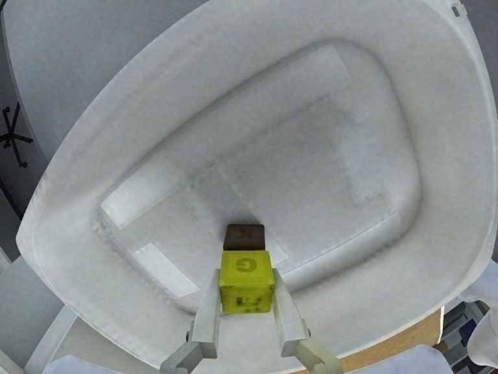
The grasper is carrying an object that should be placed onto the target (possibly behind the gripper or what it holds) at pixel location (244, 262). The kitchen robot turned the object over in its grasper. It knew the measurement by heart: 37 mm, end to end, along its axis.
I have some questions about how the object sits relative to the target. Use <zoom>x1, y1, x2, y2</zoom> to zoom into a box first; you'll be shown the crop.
<zoom>180, 220, 300, 340</zoom>
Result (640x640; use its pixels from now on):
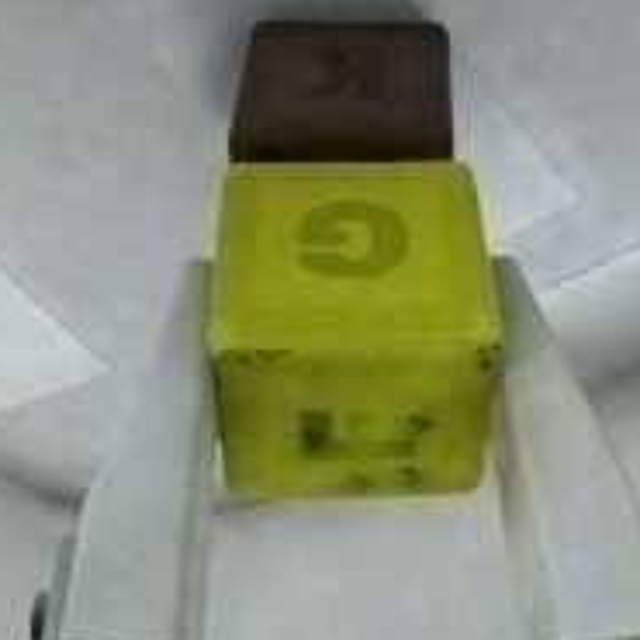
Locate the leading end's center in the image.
(347, 244)
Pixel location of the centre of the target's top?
(341, 224)
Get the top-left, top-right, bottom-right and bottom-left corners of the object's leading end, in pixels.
(224, 156), (471, 153), (457, 319), (237, 322)
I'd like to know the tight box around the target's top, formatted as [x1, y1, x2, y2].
[228, 141, 451, 297]
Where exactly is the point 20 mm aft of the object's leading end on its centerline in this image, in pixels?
(351, 340)
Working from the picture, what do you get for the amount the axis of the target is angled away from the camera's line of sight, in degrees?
44
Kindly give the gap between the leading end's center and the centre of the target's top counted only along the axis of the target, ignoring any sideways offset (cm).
1.26
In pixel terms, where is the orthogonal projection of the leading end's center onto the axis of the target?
(337, 278)
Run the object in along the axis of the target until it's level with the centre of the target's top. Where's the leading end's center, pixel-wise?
(351, 191)
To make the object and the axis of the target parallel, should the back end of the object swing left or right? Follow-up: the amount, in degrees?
4 deg left
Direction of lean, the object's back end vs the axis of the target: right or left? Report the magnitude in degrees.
4 deg right
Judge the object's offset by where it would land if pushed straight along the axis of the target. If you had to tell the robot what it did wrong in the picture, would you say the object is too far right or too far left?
I'd say it's too far right.
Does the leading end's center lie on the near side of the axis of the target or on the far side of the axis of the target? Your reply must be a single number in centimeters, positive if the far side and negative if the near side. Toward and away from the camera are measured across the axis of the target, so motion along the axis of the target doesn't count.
-0.78
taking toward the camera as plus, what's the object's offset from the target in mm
+7.8 mm
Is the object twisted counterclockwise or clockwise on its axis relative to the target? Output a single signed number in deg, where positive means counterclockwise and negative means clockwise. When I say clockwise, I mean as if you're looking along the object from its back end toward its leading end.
-1
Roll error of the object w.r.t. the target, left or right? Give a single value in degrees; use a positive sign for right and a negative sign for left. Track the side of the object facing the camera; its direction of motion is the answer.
1
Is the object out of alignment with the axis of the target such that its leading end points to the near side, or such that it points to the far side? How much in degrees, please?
1 deg to the far side
